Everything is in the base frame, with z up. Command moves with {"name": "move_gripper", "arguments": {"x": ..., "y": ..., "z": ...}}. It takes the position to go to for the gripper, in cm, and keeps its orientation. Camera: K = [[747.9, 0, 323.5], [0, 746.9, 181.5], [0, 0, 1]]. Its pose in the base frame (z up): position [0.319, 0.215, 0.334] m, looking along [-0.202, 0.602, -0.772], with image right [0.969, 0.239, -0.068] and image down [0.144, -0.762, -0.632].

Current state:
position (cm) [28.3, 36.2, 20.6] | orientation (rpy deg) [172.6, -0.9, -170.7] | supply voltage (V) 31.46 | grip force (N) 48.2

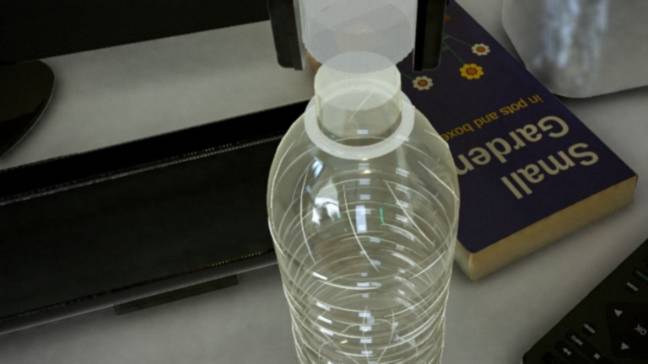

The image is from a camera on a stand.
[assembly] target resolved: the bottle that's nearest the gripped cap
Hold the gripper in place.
{"name": "move_gripper", "arguments": {"x": 28.3, "y": 36.2, "z": 20.6}}

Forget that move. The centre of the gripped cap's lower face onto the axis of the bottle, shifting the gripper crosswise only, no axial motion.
{"name": "move_gripper", "arguments": {"x": 28.1, "y": 36.6, "z": 20.6}}
